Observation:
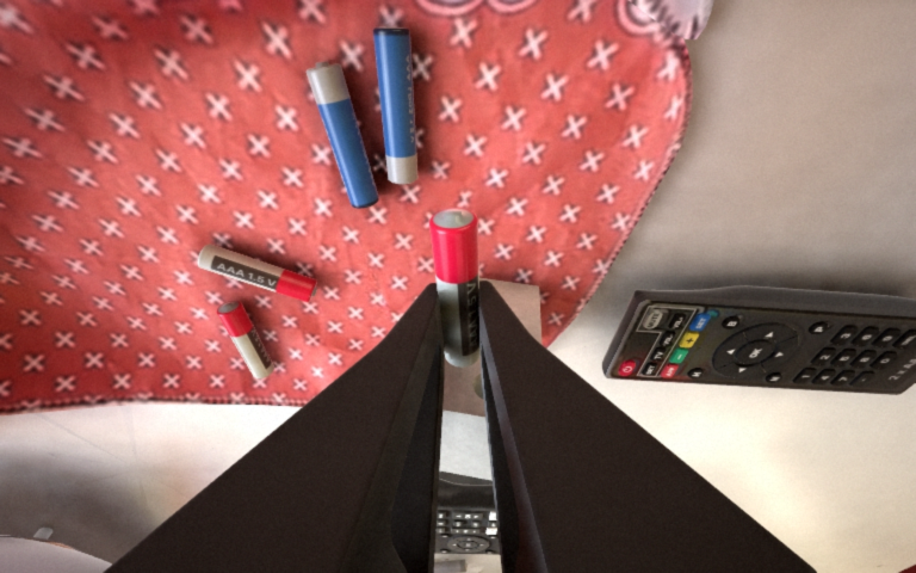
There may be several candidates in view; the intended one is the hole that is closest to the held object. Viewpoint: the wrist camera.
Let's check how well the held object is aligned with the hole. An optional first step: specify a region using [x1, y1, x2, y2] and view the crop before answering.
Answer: [340, 220, 570, 450]
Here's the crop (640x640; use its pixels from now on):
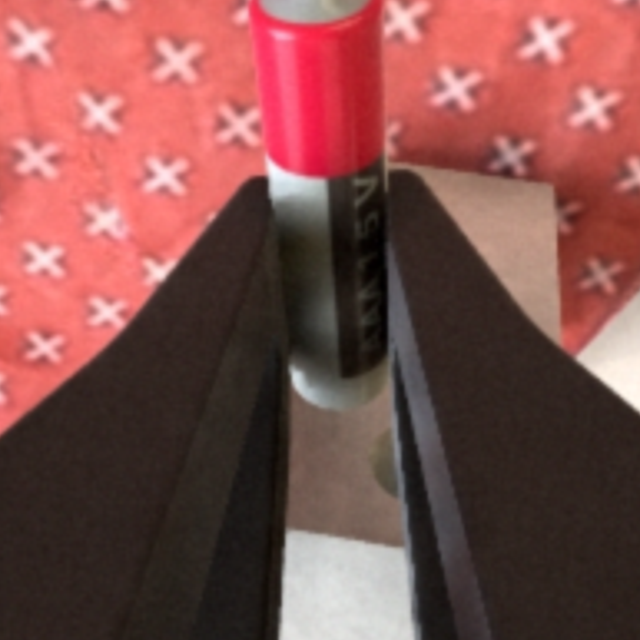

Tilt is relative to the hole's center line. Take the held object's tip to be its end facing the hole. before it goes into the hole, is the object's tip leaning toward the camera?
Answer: no

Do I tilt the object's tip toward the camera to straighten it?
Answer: Yes.

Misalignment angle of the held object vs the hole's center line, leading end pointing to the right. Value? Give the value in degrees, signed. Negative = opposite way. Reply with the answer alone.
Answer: 7
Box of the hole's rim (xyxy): [369, 422, 472, 506]

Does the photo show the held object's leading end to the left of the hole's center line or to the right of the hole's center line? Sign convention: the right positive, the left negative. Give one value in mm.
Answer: -10

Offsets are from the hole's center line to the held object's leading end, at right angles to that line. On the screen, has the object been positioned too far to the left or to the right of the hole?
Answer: It has been positioned too far to the left.
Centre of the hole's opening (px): (421, 462)

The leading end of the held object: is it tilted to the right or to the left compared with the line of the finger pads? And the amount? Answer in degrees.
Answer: 0°
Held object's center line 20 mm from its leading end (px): (331, 226)
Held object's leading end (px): (341, 373)
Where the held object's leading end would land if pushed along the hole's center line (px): (333, 449)
